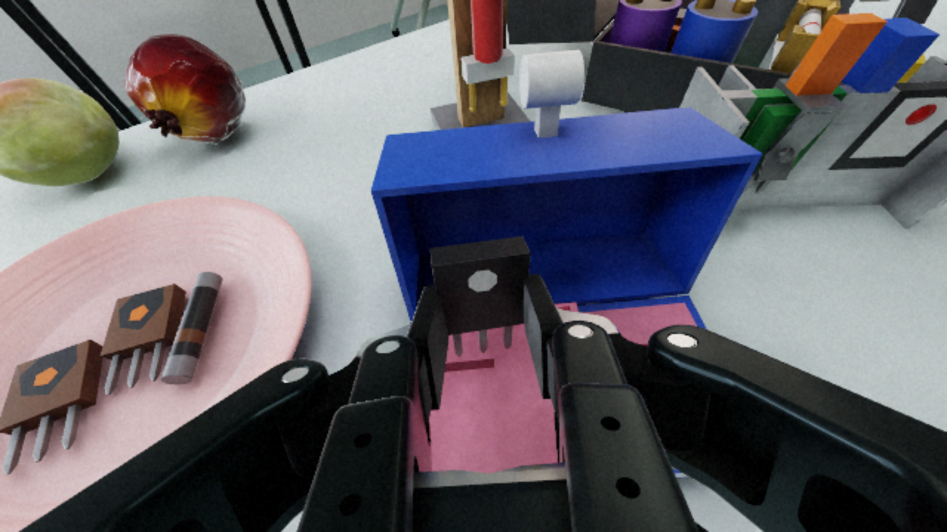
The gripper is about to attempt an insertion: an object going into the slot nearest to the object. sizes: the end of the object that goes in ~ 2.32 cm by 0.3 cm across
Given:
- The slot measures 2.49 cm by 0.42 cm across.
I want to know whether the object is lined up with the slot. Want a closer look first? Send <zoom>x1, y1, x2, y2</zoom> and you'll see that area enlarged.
<zoom>390, 190, 610, 410</zoom>
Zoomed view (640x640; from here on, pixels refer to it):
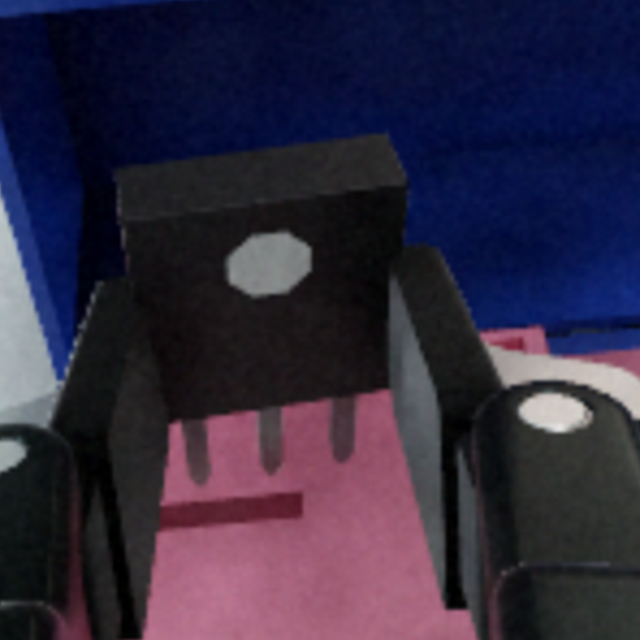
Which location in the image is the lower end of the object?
(271, 472)
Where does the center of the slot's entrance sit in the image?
(222, 511)
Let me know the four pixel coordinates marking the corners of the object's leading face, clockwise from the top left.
(194, 479), (345, 455), (348, 466), (195, 490)
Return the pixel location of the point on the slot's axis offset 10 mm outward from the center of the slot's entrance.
(218, 485)
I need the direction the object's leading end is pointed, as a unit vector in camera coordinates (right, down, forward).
[0.04, 0.75, 0.67]
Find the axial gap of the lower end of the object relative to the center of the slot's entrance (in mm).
13 mm
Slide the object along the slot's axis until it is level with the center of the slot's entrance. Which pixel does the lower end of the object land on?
(273, 507)
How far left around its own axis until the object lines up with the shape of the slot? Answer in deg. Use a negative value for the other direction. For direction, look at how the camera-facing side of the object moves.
4.9
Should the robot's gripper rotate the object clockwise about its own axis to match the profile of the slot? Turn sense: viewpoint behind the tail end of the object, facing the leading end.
yes
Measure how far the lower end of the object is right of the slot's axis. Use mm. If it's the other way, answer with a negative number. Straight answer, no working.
8
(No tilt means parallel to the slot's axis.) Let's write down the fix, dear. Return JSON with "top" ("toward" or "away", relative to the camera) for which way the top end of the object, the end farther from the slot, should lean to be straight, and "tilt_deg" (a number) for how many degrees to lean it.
{"top": "toward", "tilt_deg": 11.2}
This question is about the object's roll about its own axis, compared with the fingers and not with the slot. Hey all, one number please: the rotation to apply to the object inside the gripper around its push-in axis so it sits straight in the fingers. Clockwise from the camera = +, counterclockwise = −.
7.2°
